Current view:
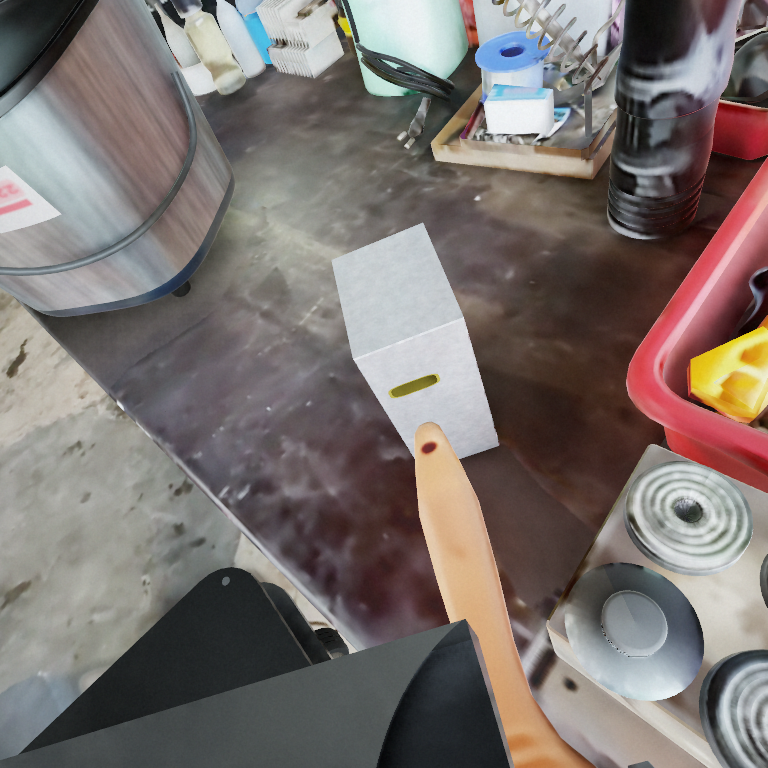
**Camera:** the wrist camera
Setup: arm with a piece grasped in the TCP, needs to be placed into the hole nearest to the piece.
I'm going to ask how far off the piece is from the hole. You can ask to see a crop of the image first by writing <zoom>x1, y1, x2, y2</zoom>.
<zoom>250, 250, 550, 550</zoom>
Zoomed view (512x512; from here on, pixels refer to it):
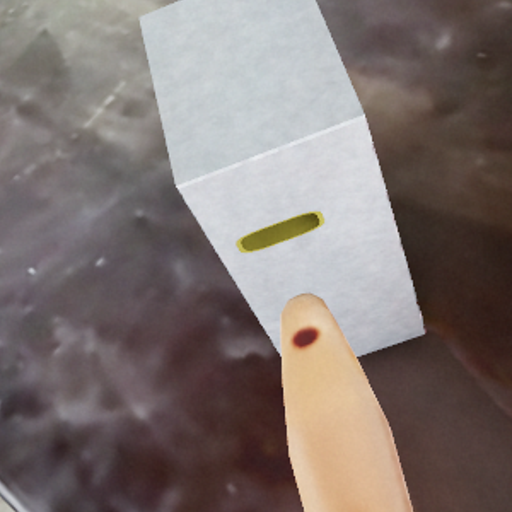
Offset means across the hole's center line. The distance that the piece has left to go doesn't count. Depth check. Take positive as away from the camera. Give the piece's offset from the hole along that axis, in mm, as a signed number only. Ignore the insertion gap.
+2.9
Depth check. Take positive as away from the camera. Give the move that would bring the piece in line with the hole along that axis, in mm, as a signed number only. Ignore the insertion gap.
-2.9
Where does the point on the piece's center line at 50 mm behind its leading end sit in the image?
(345, 462)
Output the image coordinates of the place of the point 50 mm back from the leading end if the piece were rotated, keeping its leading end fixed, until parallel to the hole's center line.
(360, 494)
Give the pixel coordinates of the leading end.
(300, 298)
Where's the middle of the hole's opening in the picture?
(280, 232)
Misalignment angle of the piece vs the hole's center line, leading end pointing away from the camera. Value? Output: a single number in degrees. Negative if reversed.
+16
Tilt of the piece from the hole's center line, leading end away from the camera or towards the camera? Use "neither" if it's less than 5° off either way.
Away
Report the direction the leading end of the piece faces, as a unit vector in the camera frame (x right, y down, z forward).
[-0.11, -0.58, 0.80]
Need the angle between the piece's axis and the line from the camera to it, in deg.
42°
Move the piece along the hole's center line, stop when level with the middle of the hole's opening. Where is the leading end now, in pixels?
(282, 238)
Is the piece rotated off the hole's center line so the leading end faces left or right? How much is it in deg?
Right, 1°
